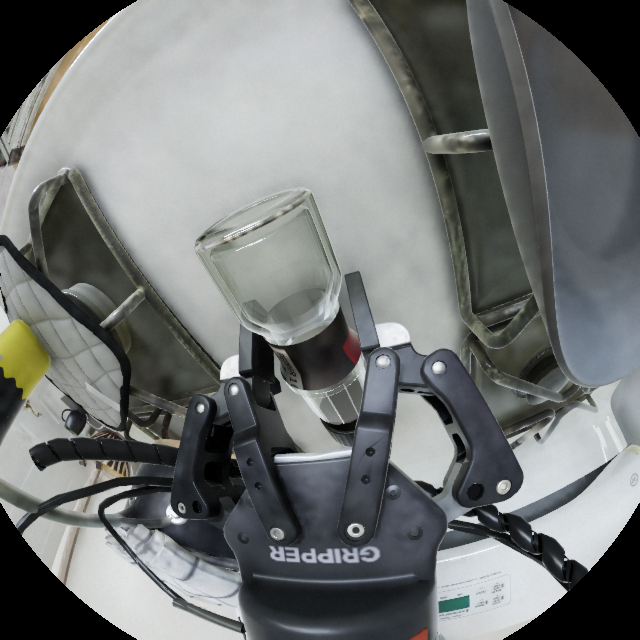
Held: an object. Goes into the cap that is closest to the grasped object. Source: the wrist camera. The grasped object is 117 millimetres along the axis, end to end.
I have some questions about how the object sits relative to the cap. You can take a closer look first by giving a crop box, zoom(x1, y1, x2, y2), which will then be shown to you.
zoom(130, 160, 490, 520)
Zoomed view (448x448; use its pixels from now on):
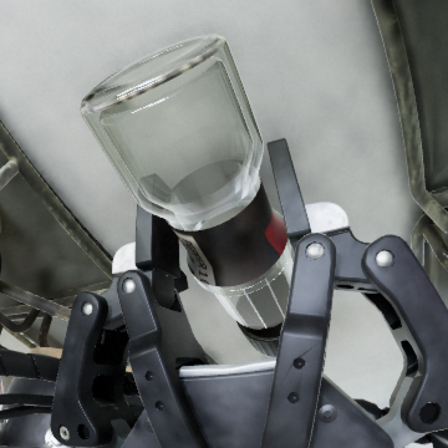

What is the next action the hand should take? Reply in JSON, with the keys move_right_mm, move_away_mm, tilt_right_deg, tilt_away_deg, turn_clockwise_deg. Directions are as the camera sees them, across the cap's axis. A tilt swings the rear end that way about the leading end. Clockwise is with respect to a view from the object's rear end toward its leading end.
{"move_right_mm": 2.4, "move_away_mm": 2.1, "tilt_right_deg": 0, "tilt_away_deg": 3, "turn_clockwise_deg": 0}

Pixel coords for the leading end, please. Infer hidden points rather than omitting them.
[263, 296]

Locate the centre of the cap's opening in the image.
[273, 304]

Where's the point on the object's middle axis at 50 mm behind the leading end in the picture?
[228, 228]

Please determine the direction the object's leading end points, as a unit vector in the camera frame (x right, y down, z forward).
[0.33, 0.73, 0.60]

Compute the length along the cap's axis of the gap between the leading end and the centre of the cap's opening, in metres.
0.0129 m

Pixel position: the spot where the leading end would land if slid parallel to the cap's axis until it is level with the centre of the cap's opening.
[270, 309]
